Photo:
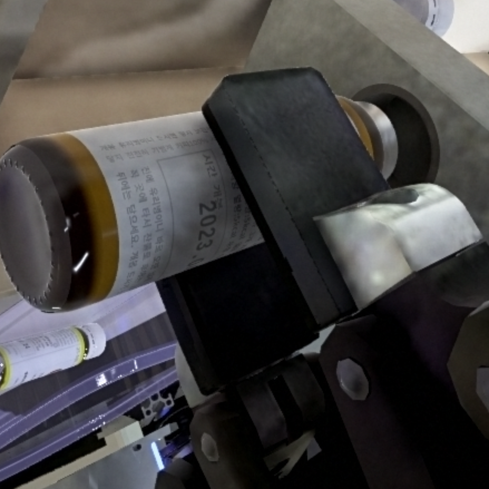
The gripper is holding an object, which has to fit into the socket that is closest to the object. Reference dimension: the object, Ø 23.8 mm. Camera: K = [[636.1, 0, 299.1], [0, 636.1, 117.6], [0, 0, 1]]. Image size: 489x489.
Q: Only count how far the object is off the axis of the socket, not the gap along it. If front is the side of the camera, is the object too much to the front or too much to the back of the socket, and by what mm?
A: Too much to the front, 4.6 mm.
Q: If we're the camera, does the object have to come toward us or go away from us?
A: away from us
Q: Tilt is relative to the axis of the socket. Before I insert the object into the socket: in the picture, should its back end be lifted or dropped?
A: Lifted
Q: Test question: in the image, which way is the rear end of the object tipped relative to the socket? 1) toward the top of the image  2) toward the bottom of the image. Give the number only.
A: 2
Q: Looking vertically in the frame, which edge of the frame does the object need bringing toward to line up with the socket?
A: The bottom edge
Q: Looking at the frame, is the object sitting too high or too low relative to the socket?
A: Too high
